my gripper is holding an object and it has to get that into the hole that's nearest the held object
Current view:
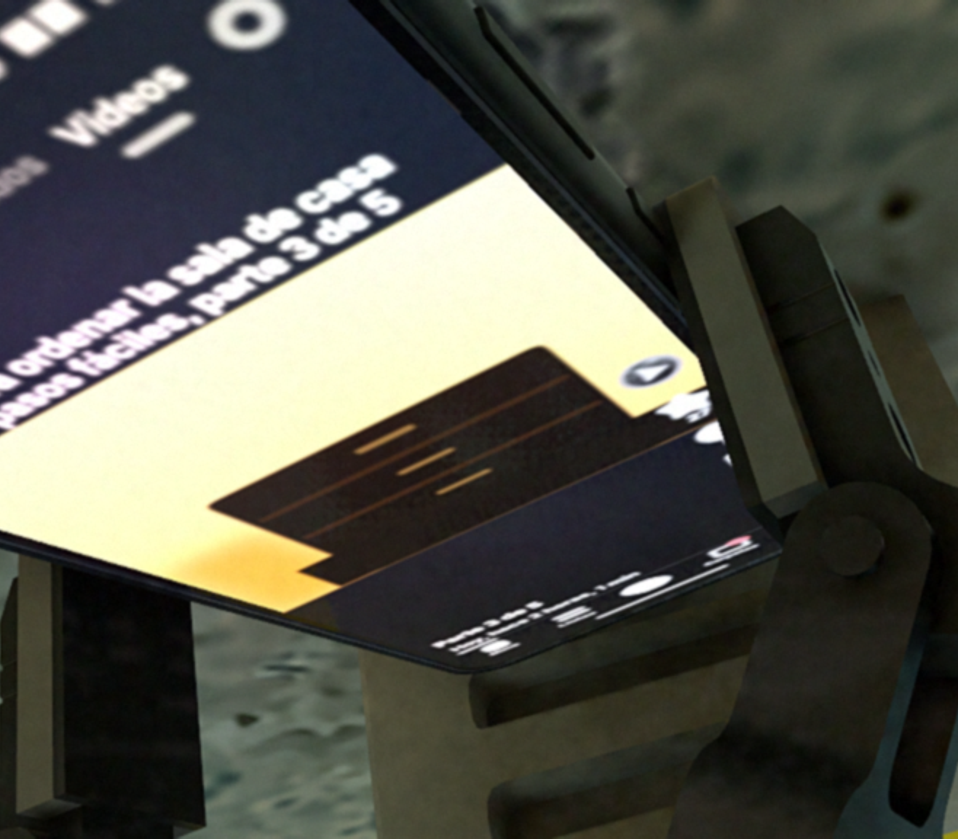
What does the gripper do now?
Tilt the object's rear end 16° right and 13° farther from the camera, pivoting on its leading end. Shift the object 4.8 mm closer to the camera. Then push it straight in.
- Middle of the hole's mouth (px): [680, 641]
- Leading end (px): [659, 576]
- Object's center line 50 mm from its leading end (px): [529, 502]
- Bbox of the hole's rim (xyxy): [464, 552, 908, 731]
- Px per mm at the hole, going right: 5.7
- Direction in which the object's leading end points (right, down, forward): [0.43, 0.30, 0.85]
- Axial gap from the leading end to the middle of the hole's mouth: 15.2 mm
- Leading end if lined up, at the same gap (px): [665, 600]
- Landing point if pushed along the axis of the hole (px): [673, 618]
